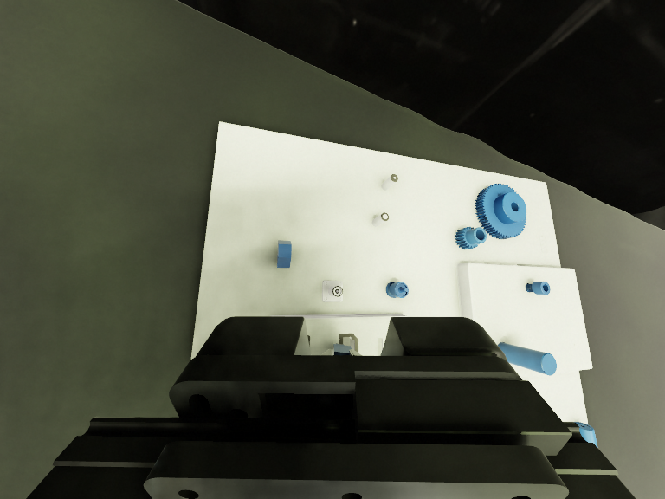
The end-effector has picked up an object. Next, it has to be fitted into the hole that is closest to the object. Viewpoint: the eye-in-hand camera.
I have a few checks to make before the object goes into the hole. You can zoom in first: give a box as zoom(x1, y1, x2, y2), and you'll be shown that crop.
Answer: zoom(280, 310, 380, 410)
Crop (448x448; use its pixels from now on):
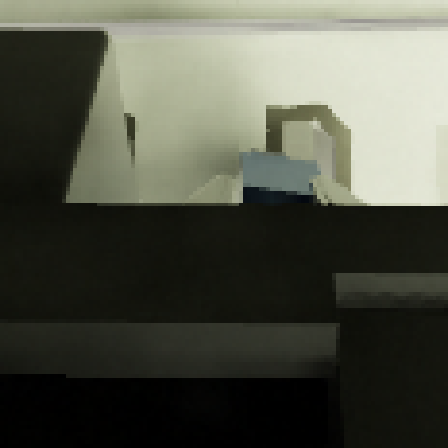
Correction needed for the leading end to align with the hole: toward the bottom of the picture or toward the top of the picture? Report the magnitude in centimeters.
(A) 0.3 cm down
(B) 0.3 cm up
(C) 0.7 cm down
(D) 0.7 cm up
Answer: B
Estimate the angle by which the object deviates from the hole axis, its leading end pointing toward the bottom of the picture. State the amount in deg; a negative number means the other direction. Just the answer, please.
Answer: -2
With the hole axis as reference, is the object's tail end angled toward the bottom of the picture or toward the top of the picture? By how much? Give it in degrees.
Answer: Down, 2°
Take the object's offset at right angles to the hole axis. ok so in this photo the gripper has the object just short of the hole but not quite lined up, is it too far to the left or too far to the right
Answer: too far to the left
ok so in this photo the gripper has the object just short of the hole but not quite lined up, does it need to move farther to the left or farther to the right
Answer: farther to the right
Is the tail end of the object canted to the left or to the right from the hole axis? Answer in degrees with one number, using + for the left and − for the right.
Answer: 15
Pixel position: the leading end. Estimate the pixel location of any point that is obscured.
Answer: (268, 203)
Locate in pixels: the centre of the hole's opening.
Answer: (309, 176)
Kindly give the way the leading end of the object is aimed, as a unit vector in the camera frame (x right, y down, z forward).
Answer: [0.00, 0.13, 0.99]
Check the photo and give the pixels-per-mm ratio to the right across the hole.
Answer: 5.4
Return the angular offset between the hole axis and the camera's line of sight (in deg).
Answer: 24°
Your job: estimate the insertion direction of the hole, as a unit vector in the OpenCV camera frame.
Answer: [-0.26, 0.17, 0.95]
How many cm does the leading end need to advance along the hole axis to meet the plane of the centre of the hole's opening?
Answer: 0.4 cm
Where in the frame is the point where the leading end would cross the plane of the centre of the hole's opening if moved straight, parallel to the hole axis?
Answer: (260, 195)
